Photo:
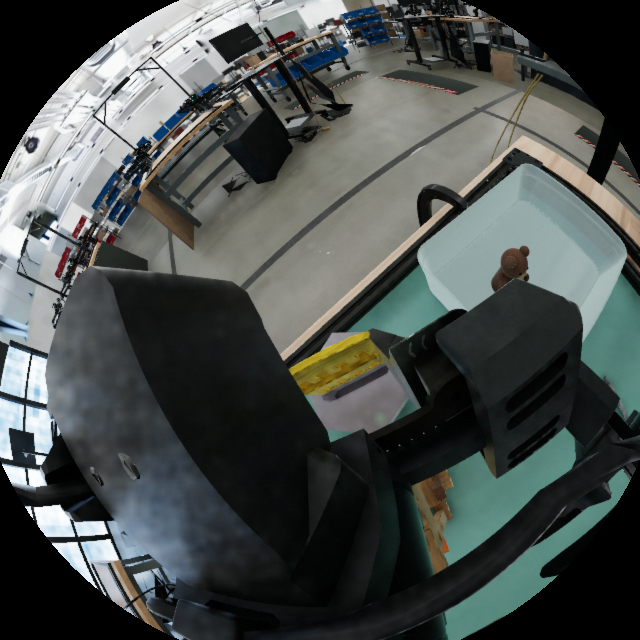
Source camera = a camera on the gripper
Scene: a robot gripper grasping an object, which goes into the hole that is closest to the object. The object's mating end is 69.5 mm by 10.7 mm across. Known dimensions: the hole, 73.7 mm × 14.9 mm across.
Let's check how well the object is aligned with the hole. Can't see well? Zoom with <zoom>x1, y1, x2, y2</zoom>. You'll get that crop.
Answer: <zoom>290, 270, 470, 450</zoom>
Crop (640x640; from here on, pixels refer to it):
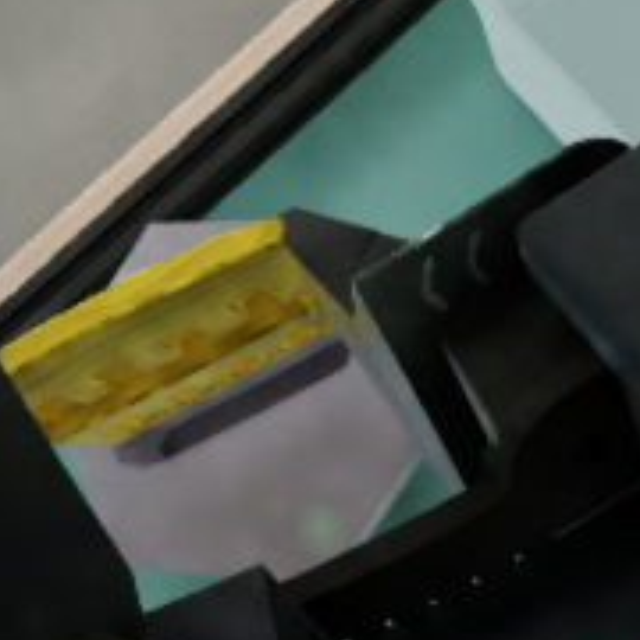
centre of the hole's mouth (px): (230, 397)
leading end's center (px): (227, 379)
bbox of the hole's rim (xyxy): [114, 318, 353, 470]
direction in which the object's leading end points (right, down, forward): [0.39, 0.31, 0.87]
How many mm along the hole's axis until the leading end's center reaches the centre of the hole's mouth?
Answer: Can't tell exactly from this far: probably 8 to 33 mm. A closer look would help.
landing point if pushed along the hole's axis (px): (242, 383)
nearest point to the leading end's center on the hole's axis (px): (214, 393)
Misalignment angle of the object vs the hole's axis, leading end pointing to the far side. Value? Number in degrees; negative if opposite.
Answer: 1.4
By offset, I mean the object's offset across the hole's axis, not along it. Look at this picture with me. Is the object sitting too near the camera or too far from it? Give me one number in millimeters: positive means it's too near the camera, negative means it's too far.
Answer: +2.1 mm
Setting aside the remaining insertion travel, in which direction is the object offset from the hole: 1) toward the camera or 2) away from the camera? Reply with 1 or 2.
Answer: 1
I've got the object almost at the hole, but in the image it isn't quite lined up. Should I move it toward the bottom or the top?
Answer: bottom
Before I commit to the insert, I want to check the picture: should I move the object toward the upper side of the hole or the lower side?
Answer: Move it toward the lower side in the picture.
